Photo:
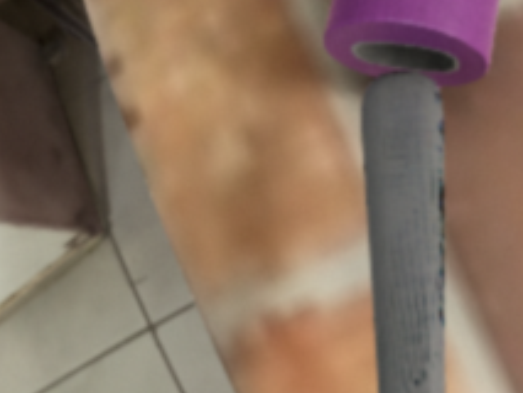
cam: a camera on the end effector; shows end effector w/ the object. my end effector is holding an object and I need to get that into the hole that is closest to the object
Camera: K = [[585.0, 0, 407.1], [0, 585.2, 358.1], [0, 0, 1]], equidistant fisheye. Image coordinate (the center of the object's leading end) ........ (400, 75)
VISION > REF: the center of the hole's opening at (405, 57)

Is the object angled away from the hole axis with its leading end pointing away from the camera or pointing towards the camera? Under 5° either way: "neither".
Away

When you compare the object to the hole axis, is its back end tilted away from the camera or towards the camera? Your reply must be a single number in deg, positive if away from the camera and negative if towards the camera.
-8

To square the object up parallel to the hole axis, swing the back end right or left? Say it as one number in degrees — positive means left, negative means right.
11

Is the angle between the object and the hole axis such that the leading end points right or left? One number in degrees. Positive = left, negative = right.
11
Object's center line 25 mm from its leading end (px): (405, 200)
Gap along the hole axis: 4.1 mm
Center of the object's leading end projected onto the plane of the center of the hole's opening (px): (404, 56)
